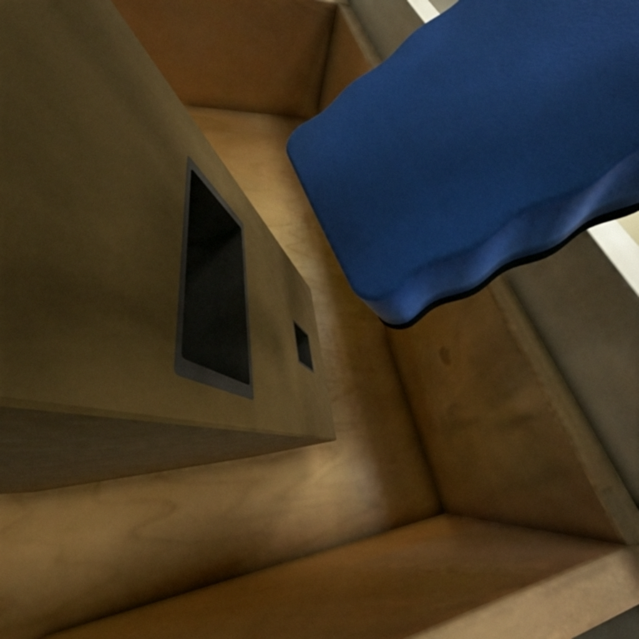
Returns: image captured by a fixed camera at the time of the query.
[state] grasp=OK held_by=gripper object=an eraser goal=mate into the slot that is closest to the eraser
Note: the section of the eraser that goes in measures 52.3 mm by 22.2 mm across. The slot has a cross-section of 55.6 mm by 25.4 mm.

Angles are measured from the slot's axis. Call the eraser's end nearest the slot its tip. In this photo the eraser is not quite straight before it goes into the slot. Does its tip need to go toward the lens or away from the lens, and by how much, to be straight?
Toward the lens, 2°

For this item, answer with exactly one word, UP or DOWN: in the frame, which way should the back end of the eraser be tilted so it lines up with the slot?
DOWN

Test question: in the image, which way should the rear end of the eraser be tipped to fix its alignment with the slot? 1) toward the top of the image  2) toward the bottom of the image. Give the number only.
2

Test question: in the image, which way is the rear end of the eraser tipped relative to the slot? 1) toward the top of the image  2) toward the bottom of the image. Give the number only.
1
